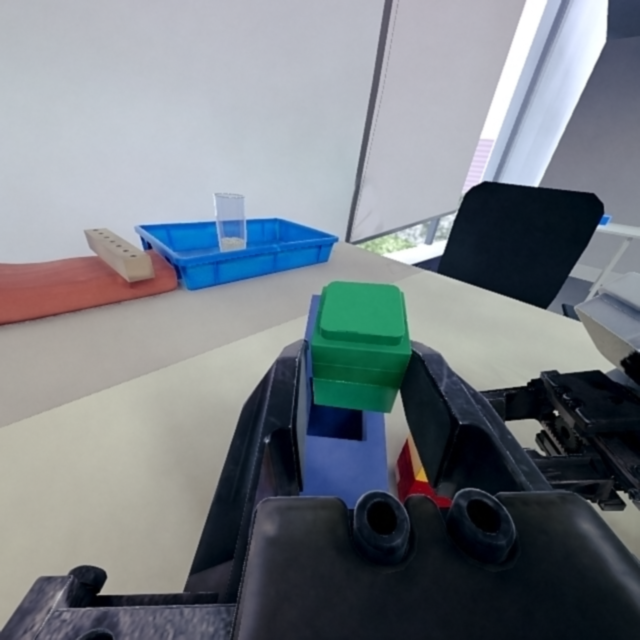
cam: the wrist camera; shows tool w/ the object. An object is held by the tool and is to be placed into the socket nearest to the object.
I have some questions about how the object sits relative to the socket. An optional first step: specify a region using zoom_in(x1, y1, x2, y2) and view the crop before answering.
zoom_in(200, 290, 450, 540)
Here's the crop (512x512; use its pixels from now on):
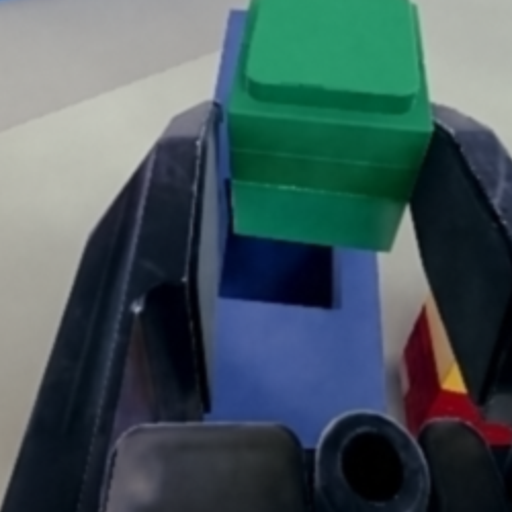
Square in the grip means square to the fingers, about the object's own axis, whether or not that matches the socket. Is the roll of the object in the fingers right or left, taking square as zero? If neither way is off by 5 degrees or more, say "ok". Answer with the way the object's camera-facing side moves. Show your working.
Across its leading end, its midline runs from (245, 170) to (388, 185)
Square in the fingers, that would run from (244, 179) to (387, 176)
So it's rolled about 9° left
Final answer: left
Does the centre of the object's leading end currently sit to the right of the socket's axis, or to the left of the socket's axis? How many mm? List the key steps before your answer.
Leading end at (315, 177), socket at (277, 238)
Gap along the axis ≈ 30.6 mm
Pushed straight in, it lands at (308, 236)
Its miss has a component of 30.3 px right
Scale that way ≈ 3.8 px/mm
Offset = 30.3 / 3.8 = 8.0 mm
Final answer: right, 8.0 mm
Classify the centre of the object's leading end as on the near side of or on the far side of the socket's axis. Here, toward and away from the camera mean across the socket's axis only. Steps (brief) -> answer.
Leading end at (315, 177), socket at (277, 238)
Gap along the axis ≈ 30.6 mm
Pushed straight in, it lands at (308, 236)
Its miss has a component of 5.3 px to the far side
Scale that way ≈ 3.62 px/mm
Offset = 5.3 / 3.62 = 1.5 mm
Final answer: far side
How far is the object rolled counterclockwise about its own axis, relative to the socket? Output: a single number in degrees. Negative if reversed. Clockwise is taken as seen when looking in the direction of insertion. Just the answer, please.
-2
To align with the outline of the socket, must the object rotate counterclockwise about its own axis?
yes
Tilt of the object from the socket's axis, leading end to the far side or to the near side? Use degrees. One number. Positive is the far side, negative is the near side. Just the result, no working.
-4
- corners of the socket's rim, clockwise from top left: (223, 178), (340, 187), (342, 310), (206, 296)
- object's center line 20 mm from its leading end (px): (322, 120)
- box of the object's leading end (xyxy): [233, 116, 392, 254]
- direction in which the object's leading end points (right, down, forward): [0.02, 0.72, 0.69]
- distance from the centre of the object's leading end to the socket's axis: 8.1 mm
